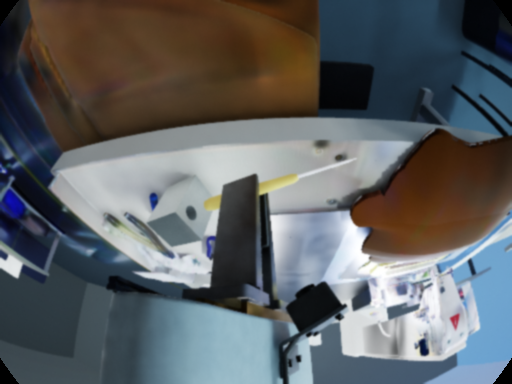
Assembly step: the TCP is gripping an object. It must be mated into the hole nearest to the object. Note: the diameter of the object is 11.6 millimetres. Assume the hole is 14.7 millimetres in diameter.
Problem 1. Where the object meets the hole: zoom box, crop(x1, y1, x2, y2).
crop(150, 180, 250, 280)
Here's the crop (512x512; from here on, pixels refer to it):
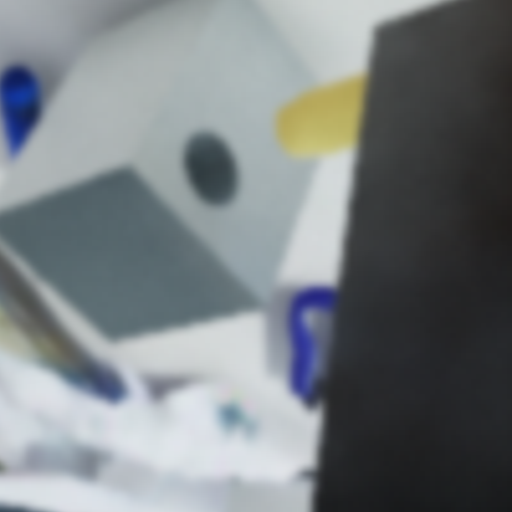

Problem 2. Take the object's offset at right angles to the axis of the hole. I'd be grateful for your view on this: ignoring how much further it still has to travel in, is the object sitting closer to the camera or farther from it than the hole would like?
closer

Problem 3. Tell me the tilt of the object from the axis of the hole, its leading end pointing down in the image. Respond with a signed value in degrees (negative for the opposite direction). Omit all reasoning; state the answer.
-1.0
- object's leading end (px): [281, 134]
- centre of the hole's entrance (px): [212, 168]
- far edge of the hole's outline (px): [235, 160]
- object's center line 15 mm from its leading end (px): [354, 111]
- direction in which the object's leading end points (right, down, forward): [-0.90, 0.28, 0.32]
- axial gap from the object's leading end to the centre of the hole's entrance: 20.1 mm
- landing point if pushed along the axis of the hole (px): [199, 162]
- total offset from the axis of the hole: 3.5 mm
